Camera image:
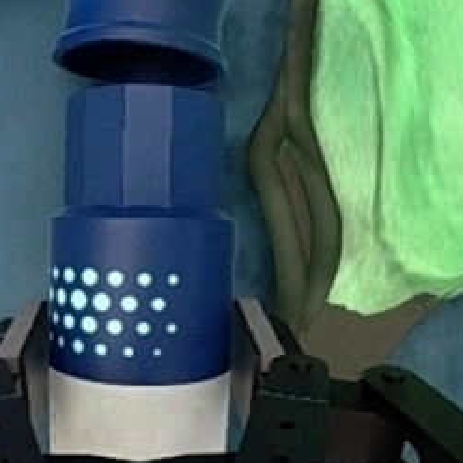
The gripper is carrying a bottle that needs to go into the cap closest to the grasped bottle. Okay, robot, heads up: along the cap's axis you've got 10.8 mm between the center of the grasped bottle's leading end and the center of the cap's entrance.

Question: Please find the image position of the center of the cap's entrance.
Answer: (138, 67)

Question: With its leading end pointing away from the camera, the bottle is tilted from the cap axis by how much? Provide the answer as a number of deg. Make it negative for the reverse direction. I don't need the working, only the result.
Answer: 0

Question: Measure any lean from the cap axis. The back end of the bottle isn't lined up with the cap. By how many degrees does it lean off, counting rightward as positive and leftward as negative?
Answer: +4°

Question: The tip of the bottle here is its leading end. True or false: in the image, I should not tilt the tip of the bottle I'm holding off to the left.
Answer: True

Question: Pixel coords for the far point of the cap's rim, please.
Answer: (137, 86)

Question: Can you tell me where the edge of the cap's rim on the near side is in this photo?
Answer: (140, 43)

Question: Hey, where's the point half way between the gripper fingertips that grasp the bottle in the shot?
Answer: (140, 338)

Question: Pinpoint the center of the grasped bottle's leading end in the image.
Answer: (145, 102)

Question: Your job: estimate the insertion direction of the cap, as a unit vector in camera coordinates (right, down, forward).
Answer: [0.10, -0.98, -0.14]

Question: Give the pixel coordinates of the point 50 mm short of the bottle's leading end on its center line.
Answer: (141, 290)

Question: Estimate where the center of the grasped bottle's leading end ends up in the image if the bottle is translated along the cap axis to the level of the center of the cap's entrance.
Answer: (149, 63)

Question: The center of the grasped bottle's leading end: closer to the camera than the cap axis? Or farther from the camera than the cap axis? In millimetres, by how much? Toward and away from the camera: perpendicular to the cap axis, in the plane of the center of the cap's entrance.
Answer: closer, 5.3 mm

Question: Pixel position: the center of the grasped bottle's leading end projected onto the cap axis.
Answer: (135, 105)
